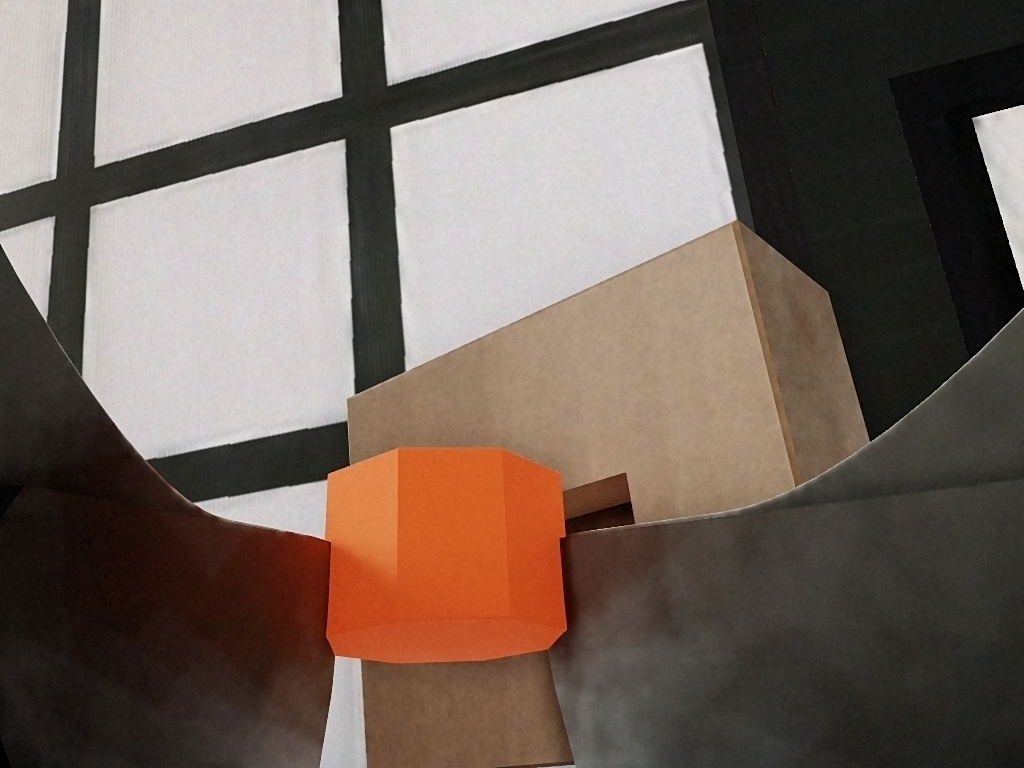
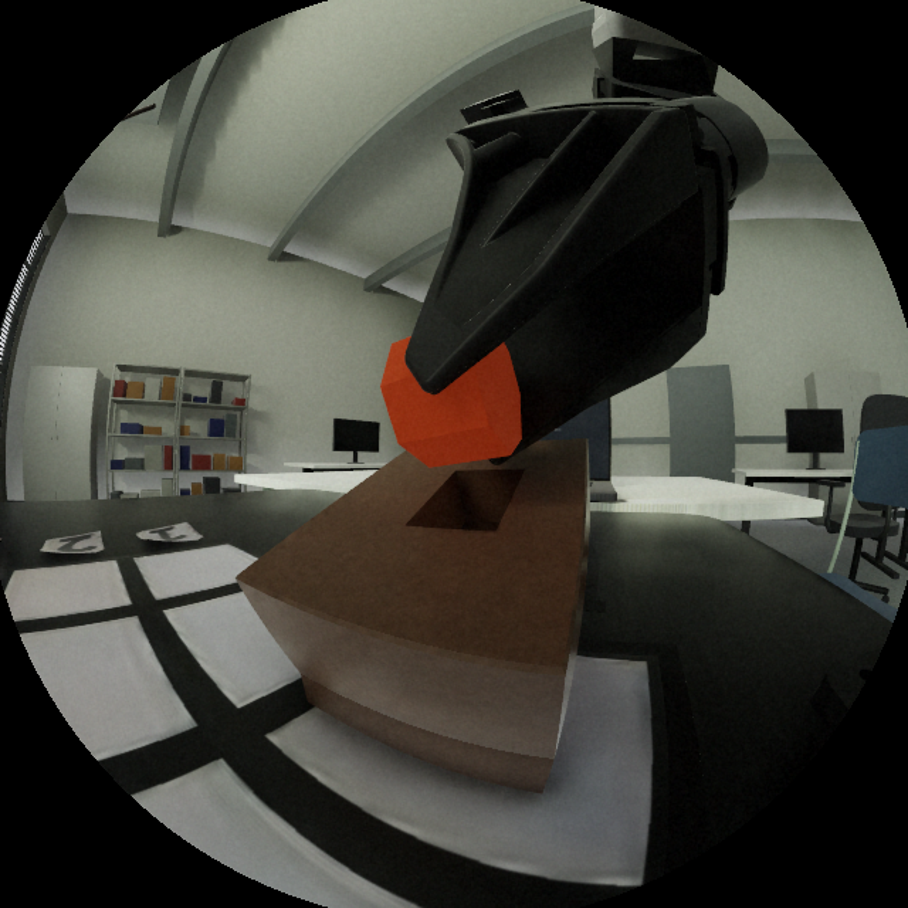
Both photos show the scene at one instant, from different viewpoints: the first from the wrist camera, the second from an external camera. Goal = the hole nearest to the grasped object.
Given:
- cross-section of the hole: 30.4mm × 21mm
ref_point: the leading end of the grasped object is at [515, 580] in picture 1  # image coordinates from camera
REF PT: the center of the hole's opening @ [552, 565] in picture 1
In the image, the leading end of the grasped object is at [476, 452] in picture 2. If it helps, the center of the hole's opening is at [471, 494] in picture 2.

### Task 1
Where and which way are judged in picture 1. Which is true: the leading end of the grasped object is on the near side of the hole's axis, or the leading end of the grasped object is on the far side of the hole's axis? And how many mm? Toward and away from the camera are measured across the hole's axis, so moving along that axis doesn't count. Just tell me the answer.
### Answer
Near side, 2 mm
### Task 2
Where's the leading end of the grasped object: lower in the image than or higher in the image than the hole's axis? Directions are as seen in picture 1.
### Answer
Lower
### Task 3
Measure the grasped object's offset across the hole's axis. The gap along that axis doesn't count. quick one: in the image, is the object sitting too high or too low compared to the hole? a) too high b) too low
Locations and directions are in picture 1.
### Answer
b
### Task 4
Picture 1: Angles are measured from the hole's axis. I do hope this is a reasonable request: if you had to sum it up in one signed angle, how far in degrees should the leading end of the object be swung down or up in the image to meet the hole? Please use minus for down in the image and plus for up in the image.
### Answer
+7°
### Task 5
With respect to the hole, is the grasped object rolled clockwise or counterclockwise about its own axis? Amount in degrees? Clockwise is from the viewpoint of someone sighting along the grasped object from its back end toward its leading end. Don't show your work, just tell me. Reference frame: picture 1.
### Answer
0 deg
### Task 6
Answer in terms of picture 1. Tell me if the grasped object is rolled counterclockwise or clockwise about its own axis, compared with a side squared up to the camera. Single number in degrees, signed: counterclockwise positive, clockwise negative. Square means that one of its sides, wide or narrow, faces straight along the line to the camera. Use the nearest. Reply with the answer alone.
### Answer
21
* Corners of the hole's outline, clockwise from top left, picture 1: [470, 519], [626, 472], [651, 621], [484, 652]
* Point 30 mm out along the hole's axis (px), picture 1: [408, 553]
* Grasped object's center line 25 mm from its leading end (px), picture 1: [386, 548]
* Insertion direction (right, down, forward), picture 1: [0.63, 0.21, 0.75]
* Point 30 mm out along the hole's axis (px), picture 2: [448, 371]
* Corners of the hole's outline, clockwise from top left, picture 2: [455, 470], [525, 468], [495, 531], [404, 525]
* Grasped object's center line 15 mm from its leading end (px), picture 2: [459, 390]
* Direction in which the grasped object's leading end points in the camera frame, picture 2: [0.27, 0.93, 0.24]
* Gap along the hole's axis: 11 mm
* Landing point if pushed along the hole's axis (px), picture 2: [483, 493]
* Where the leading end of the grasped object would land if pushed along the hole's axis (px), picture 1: [559, 583]
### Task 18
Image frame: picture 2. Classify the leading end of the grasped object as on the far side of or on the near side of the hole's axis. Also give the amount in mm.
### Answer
0 mm
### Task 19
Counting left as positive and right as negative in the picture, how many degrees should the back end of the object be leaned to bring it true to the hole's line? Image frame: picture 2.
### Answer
-5°
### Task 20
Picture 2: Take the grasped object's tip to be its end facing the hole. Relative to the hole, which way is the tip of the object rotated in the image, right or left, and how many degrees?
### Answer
Right, 5 degrees
